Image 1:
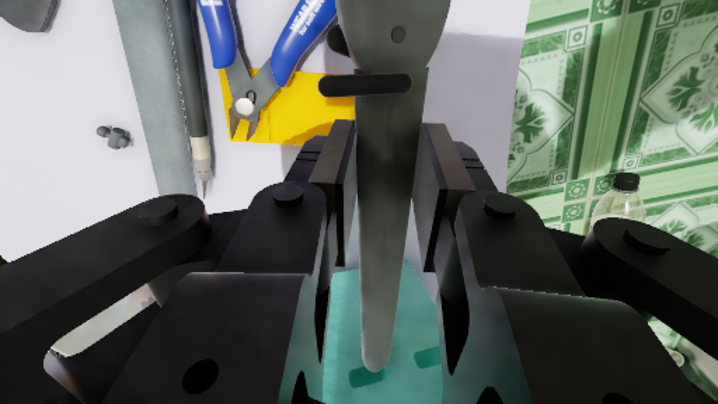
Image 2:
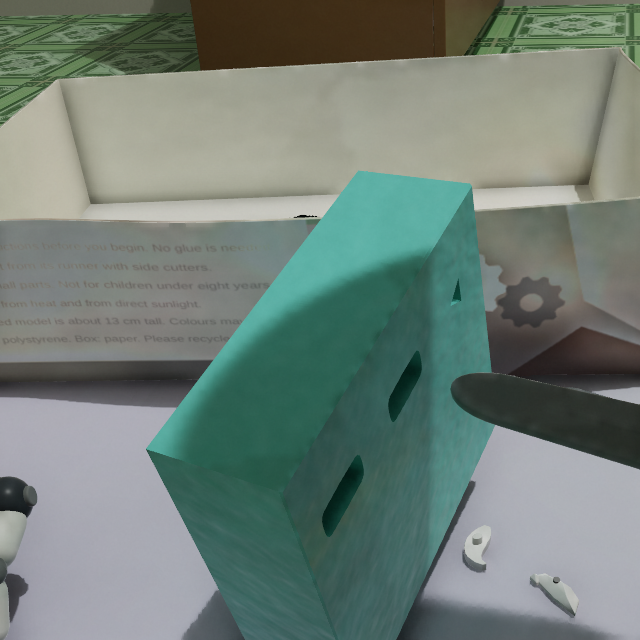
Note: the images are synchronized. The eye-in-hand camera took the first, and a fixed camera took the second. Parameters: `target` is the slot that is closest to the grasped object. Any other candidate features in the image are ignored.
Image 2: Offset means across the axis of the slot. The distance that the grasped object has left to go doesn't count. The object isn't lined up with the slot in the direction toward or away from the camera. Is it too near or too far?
Too near
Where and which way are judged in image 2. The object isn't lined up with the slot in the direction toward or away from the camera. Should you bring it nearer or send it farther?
Farther
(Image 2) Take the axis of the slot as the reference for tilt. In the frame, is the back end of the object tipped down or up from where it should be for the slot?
down
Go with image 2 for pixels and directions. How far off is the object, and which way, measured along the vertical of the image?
2.3 mm toward the top
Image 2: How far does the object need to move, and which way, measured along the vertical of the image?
2.3 mm toward the bottom
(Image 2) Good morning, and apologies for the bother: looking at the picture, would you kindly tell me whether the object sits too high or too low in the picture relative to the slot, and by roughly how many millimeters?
Too high, by 2.3 mm
